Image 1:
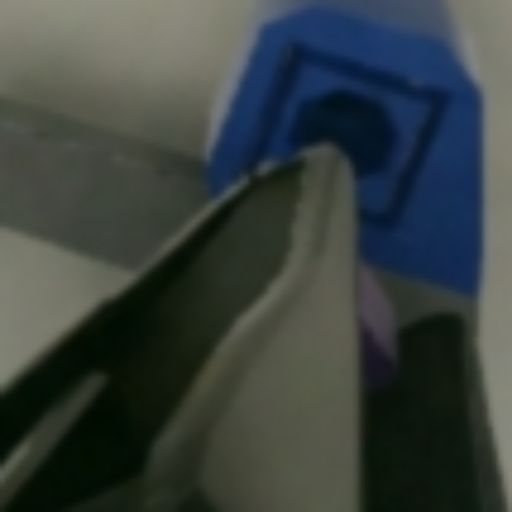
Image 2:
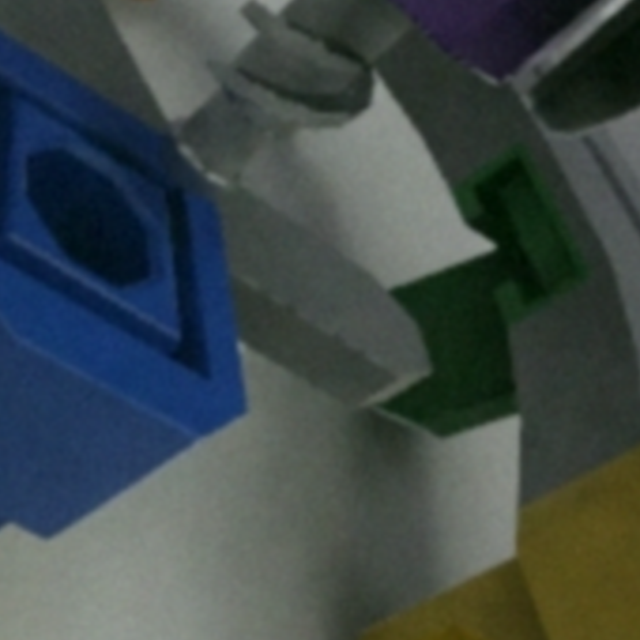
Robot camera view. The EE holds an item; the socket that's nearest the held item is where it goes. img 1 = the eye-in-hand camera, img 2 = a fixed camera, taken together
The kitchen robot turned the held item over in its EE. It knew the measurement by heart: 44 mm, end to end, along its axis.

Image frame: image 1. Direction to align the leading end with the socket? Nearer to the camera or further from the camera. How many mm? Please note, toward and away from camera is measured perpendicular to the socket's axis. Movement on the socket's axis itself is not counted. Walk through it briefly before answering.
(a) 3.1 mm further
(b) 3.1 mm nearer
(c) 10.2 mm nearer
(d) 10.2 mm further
Image 1: leading end at (276, 177), socket at (342, 140)
Image 2: leading end at (182, 174), socket at (94, 209)
Let g be the gap along the axis, d the offset away from image 1's camera, and s the offset to the right in image 1
s ≈ -7.6 mm
In image 1 it looks 4.1 mm out along the axis: 0.46 g + 0.89 d + 0.03 s = 4.1
In image 2 it looks 7.0 mm out along the axis: 0.86 g + 0.32 d - 0.4 s = 7.0
Solving: g = 3.5 mm, d = 3.1 mm
Answer: b
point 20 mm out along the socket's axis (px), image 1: (343, 225)
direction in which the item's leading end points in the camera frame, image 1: [0.01, -0.44, 0.90]
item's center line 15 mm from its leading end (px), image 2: (318, 43)
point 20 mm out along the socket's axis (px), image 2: (291, 41)
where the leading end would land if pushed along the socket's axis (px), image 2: (152, 198)
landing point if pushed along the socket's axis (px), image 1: (277, 163)
